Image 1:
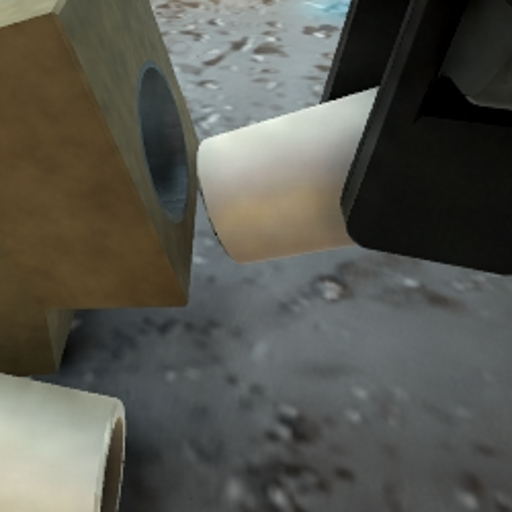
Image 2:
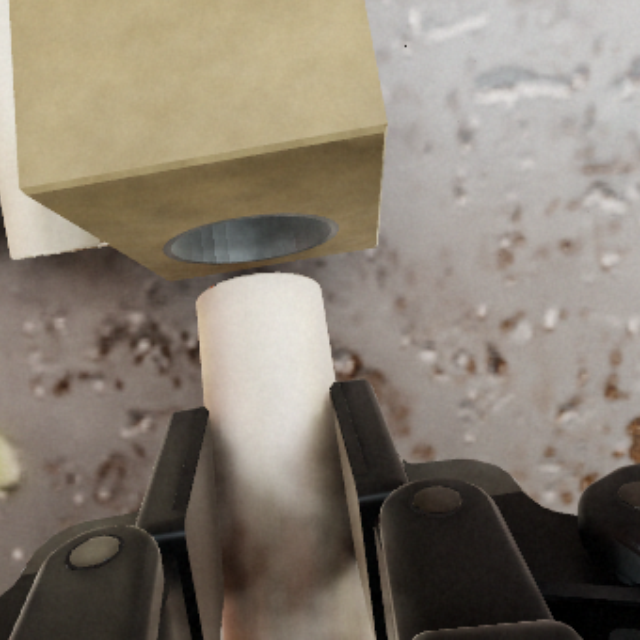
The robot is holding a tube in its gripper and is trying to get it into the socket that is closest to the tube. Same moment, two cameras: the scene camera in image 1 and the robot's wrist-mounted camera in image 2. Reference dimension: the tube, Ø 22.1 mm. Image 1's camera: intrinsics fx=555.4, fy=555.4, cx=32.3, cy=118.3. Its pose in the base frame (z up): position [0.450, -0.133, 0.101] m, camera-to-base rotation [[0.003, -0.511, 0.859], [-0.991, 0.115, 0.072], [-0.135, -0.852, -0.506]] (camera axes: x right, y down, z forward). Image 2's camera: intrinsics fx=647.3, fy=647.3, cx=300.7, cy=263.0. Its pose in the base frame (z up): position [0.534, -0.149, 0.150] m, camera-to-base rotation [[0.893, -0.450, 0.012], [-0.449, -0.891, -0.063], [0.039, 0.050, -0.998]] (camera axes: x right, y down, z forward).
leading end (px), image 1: (223, 200)
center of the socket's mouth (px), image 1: (165, 140)
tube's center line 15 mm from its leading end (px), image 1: (313, 178)
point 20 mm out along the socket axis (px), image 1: (292, 119)
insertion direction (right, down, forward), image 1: [-0.87, 0.18, 0.47]
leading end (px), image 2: (258, 295)
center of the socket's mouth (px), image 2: (252, 241)
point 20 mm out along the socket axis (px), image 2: (269, 366)
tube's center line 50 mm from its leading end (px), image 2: (296, 608)
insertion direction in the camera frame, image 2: [-0.14, -0.97, 0.22]
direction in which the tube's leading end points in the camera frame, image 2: [-0.14, -0.92, 0.37]
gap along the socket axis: 0.6 cm
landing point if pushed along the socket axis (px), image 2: (254, 261)
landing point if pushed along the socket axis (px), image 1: (187, 204)
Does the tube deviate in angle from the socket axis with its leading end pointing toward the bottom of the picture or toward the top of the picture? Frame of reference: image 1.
down
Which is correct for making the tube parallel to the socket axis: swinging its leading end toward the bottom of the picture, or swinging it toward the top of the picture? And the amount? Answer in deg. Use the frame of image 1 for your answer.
up, 7°
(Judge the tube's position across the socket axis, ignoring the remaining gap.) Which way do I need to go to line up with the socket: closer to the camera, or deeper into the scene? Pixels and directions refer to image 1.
Closer to the camera.
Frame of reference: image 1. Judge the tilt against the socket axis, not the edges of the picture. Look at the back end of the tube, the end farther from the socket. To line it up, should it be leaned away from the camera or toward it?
Away
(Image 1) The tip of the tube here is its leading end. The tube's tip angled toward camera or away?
away
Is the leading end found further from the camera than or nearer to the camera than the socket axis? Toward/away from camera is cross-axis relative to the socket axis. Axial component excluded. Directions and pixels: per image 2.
further
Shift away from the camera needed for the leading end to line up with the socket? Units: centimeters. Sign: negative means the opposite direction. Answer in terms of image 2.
-1.4
